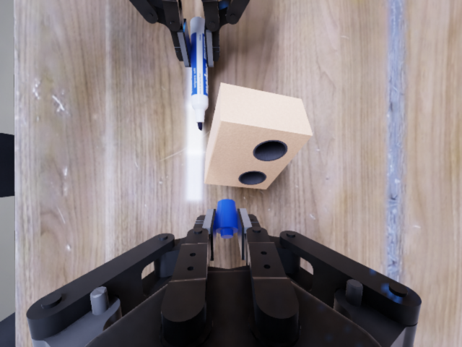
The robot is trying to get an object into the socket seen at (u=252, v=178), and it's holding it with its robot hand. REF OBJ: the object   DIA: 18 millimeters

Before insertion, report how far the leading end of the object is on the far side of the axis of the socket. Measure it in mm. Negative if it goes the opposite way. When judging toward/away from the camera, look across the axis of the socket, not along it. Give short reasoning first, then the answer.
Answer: Leading end at (226, 203), socket at (252, 178)
Gap along the axis ≈ 18.7 mm
Pushed straight in, it lands at (226, 183)
Its miss has a component of 4.0 px farther from the camera
Scale that way ≈ 0.56 px/mm
Offset = 4.0 / 0.56 = 7.1 mm
Answer: +7.1
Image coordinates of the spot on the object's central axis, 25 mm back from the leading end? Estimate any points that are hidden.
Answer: (226, 232)
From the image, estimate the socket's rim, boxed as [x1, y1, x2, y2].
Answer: [240, 171, 264, 184]
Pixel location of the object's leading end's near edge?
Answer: (225, 198)
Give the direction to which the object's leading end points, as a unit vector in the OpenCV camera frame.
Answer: [-0.03, -0.82, 0.58]
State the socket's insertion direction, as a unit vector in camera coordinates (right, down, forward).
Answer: [-0.02, -0.85, 0.52]
